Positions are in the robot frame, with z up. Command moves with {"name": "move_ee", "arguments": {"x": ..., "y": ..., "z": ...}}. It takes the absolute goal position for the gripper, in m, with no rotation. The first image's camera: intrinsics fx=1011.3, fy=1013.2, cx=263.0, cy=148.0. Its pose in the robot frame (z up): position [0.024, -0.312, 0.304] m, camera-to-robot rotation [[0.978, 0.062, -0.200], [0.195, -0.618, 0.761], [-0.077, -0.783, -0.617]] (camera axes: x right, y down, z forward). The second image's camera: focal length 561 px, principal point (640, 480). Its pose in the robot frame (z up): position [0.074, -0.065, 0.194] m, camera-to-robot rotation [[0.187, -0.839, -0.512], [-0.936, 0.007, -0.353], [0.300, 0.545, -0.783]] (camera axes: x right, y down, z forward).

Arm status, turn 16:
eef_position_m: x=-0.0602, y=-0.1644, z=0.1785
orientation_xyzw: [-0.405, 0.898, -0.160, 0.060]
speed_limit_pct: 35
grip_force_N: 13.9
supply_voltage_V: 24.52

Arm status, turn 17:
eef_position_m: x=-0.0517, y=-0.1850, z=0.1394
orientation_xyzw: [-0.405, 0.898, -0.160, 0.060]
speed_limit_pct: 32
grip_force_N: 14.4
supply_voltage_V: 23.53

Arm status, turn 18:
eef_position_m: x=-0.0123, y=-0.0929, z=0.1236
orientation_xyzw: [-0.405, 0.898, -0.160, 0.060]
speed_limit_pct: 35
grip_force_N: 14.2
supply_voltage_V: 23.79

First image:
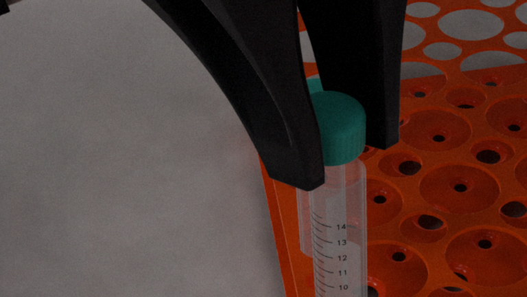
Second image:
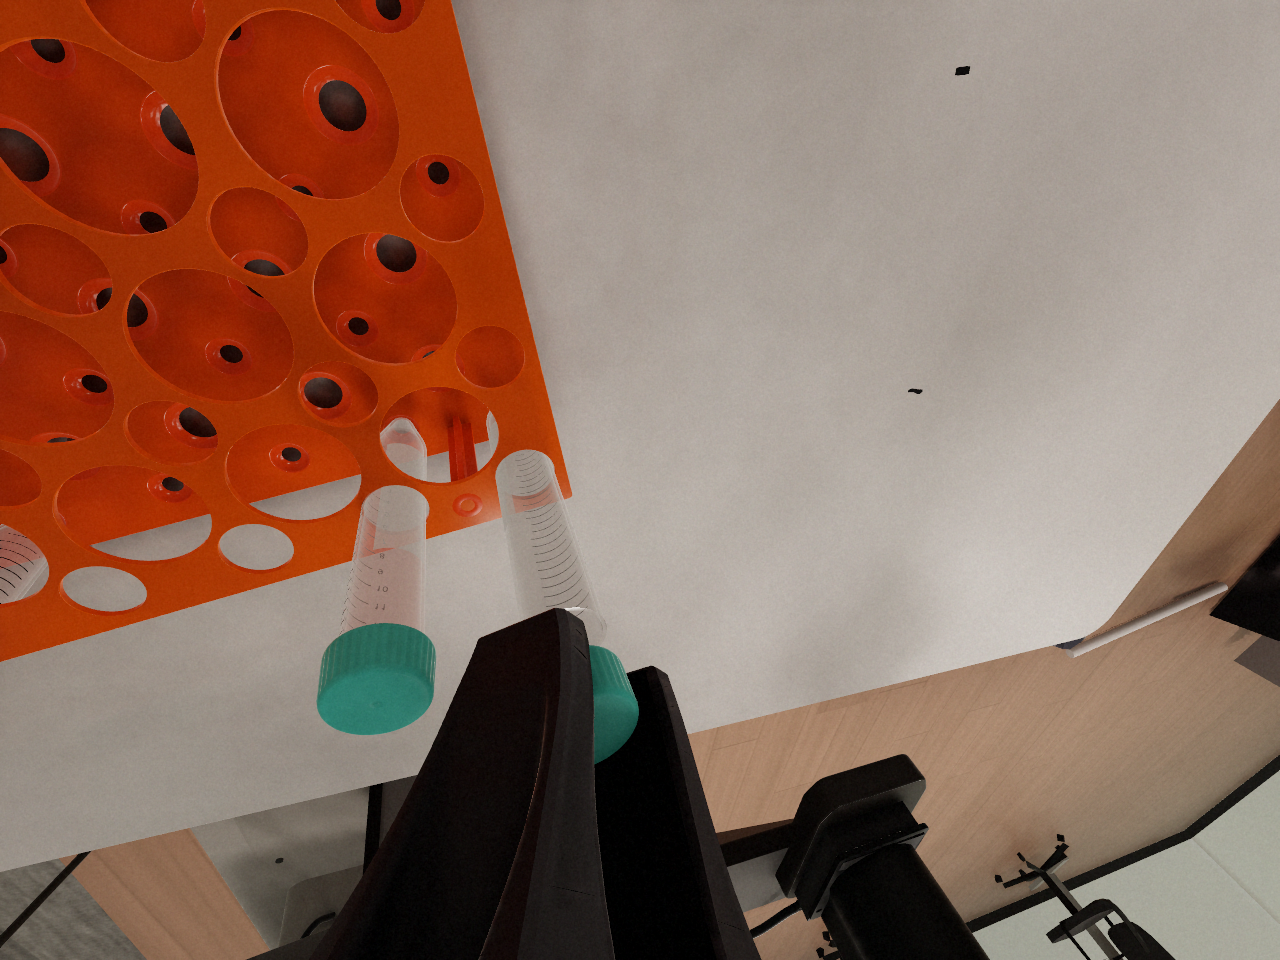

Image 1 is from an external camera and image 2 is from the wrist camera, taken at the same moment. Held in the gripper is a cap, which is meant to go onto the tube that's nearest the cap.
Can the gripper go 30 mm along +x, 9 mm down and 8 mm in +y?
{"name": "move_ee", "arguments": {"x": 0.0177, "y": -0.0849, "z": 0.1146}}
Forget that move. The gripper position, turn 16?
x=-0.0602, y=-0.1644, z=0.1785
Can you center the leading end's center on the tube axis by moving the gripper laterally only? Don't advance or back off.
{"name": "move_ee", "arguments": {"x": -0.0099, "y": -0.0939, "z": 0.1236}}
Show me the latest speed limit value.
35%
